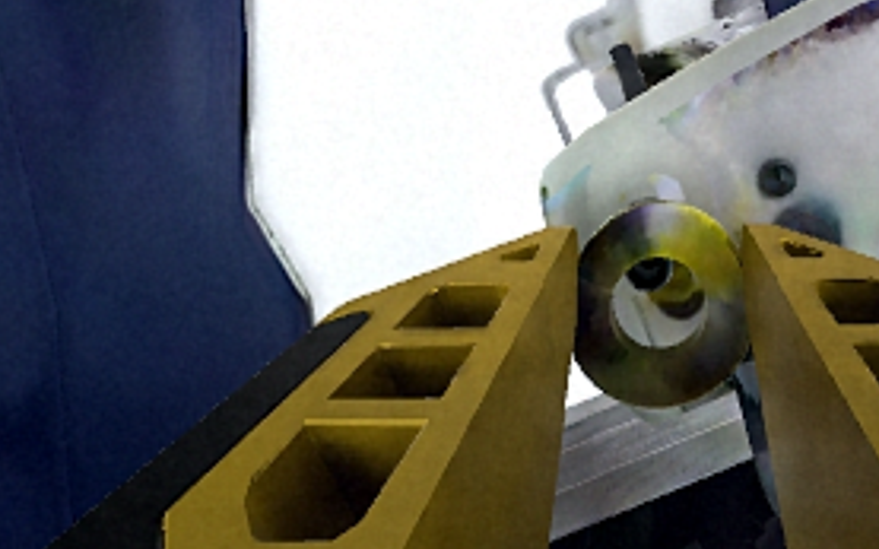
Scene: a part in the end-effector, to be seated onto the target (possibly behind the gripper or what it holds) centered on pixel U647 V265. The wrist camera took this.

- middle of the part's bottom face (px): (657, 296)
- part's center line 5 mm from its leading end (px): (656, 307)
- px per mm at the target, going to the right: 4.7
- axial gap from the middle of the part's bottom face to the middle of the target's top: 9 mm
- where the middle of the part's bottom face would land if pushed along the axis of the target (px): (657, 278)
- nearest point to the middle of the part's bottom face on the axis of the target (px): (645, 282)
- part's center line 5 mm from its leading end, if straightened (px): (656, 307)
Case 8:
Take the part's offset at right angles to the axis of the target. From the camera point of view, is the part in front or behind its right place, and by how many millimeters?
Behind, 2 mm
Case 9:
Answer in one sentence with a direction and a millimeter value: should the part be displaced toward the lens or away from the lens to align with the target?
It should be displaced 2 mm toward the lens.
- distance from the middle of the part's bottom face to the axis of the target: 3 mm
